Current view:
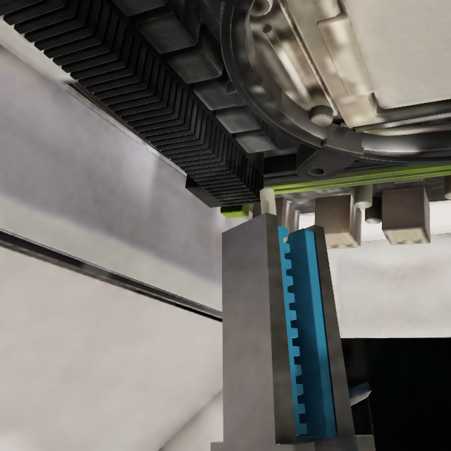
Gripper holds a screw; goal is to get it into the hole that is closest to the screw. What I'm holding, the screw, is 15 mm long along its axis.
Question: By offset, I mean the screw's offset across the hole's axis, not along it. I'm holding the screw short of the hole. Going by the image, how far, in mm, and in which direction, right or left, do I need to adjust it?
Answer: 13.5 mm, right
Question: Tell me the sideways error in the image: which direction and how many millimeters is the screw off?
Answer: Left, 13.5 mm
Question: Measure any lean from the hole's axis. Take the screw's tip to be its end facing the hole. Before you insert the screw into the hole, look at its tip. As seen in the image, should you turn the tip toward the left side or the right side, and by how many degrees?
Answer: The right side, 9 degrees
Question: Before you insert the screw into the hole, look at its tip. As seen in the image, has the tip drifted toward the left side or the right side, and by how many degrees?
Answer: The left side, 9 degrees
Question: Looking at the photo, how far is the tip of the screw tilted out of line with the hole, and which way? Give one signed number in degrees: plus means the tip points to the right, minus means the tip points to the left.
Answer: -9°
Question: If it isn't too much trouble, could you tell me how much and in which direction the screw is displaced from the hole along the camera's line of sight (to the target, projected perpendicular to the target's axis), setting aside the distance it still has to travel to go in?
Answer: 8.5 mm toward the camera
